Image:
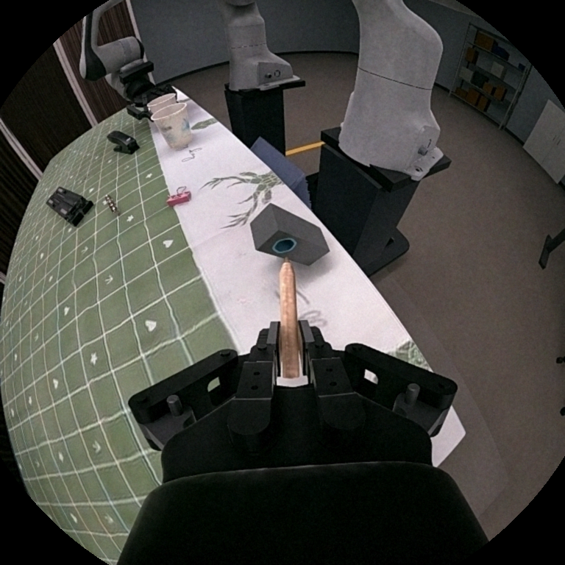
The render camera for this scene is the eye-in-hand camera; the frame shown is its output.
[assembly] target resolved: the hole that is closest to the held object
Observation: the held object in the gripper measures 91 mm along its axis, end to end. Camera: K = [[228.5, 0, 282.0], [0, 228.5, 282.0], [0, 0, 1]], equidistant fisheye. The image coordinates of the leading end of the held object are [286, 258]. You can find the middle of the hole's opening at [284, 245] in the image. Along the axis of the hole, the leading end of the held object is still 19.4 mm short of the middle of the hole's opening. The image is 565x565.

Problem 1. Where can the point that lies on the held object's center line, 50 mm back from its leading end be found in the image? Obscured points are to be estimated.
[289, 321]

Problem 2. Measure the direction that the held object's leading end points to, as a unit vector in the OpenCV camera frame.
[-0.03, -0.95, 0.32]

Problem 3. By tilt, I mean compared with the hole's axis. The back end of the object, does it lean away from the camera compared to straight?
Yes

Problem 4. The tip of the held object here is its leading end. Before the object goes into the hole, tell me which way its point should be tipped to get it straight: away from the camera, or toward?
Away

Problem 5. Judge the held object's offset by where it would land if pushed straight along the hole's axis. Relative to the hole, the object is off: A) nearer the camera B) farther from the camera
A

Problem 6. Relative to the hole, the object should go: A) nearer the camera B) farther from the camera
B

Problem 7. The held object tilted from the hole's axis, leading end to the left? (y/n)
no
